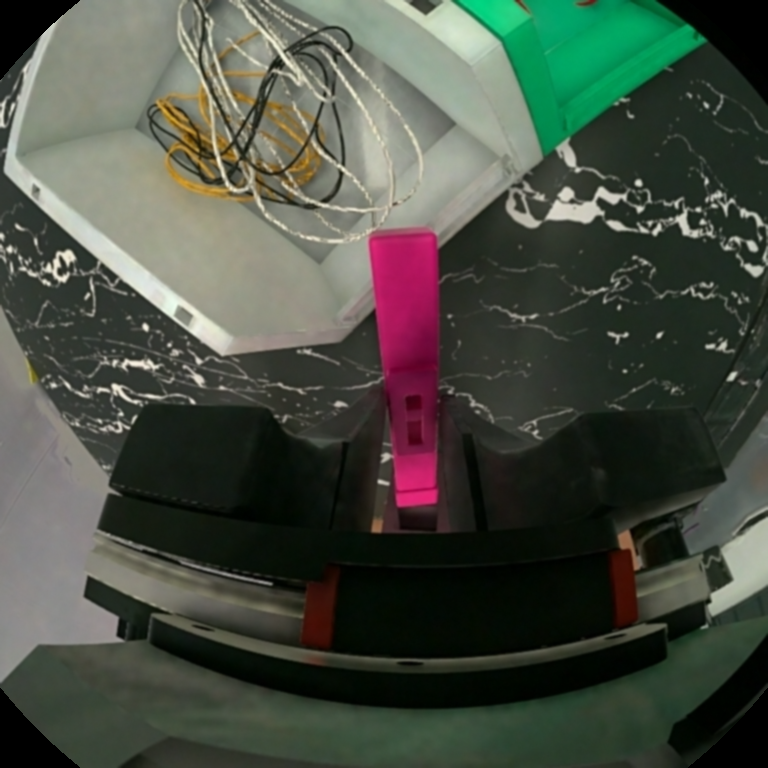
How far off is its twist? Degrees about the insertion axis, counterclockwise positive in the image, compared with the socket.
+11

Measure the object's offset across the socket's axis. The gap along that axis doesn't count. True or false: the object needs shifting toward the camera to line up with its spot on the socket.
True

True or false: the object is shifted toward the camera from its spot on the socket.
False

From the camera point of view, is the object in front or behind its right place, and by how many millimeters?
Behind, 5.5 mm

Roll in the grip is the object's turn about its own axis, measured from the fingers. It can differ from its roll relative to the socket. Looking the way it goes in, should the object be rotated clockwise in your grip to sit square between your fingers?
Yes

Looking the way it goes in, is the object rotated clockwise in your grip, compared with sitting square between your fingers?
No

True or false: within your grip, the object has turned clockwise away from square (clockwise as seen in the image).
False
